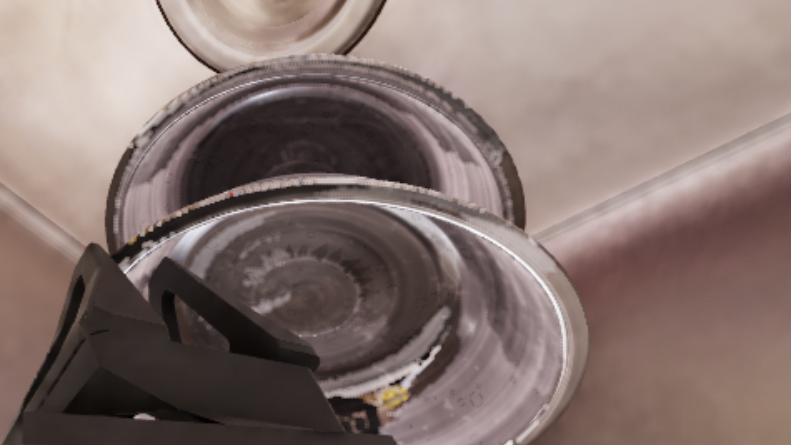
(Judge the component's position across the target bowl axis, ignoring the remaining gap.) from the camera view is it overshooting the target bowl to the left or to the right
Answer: to the right
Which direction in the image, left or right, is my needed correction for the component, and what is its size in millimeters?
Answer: Left, 2.0 mm
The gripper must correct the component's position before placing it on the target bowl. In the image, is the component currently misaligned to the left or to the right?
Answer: To the right
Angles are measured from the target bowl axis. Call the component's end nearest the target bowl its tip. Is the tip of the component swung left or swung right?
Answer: It's swung left.
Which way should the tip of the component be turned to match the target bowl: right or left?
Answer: Right
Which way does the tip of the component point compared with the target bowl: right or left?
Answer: Left
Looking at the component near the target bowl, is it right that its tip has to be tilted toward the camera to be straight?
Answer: Yes
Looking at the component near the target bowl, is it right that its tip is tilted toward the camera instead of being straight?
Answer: No
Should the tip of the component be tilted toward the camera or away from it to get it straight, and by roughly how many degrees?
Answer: Toward the camera, 2°
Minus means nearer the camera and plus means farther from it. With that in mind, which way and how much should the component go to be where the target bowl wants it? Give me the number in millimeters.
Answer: -18.7 mm
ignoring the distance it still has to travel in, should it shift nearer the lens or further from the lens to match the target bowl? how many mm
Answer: nearer the lens, 18.7 mm
